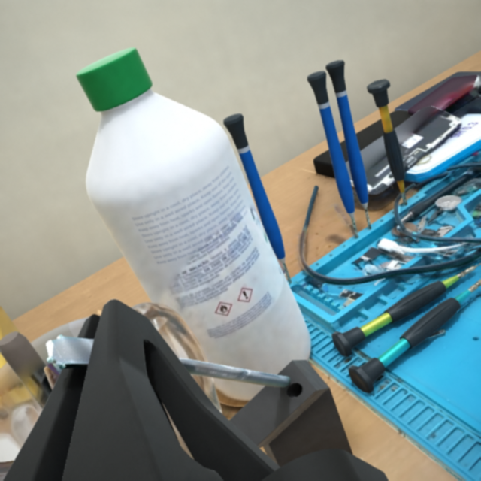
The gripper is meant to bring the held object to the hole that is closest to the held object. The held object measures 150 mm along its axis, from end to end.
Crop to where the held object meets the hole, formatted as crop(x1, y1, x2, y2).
crop(230, 320, 330, 420)
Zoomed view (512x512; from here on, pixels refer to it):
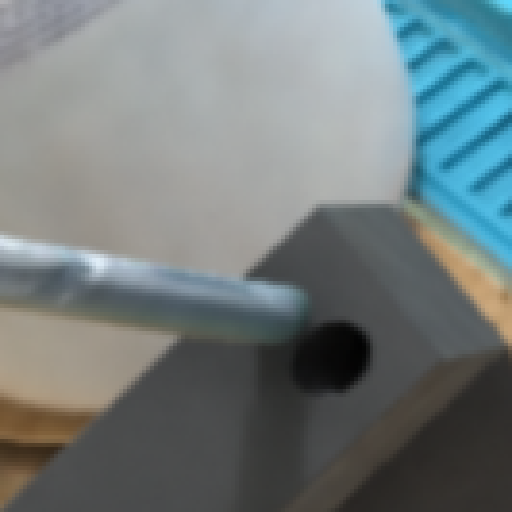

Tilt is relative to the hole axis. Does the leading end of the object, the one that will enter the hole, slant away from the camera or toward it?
away

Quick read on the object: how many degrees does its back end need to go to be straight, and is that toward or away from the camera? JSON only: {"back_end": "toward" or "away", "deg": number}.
{"back_end": "away", "deg": 2}
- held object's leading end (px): (288, 317)
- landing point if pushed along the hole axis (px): (289, 316)
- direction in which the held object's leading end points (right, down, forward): [0.40, 0.31, 0.86]
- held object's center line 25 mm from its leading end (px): (190, 300)

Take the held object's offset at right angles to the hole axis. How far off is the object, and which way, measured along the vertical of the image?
4.2 mm toward the top

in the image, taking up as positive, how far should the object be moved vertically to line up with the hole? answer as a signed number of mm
-4.2 mm
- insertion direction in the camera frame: [0.42, 0.21, 0.89]
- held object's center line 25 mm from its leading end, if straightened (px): (187, 331)

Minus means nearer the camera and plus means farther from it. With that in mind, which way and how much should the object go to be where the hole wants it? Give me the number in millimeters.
-3.1 mm

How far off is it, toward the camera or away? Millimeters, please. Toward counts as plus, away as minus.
-3.1 mm
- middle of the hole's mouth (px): (330, 359)
